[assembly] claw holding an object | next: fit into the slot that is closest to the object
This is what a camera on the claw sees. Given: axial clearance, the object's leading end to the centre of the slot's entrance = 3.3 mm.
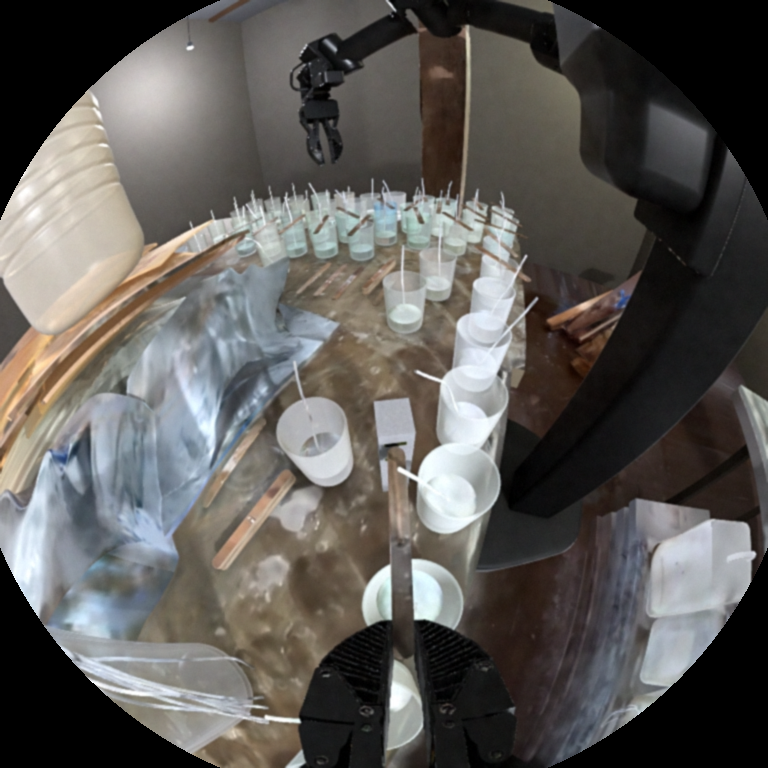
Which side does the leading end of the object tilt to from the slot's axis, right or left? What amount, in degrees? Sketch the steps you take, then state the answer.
Leading end at (395, 447)
50 mm back along its center line: (399, 525)
If it were straight, that would be at (407, 526)
The difference has a component of 7.9 px left
At about 1.85 px/mm, that's 7.9 / 1.85 = 4.3 mm
Its back end leans asin(4.3 / 50) = 5° that way, so its leading end points right
Final answer: Right, 5°
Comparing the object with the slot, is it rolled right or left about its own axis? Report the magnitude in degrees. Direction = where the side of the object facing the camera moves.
Right, 8°
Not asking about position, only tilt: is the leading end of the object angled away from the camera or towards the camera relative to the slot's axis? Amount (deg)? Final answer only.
Away, 4°
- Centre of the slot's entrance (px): (395, 444)
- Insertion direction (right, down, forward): [-0.11, -0.76, 0.64]
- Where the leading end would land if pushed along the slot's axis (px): (395, 442)
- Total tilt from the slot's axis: 6°
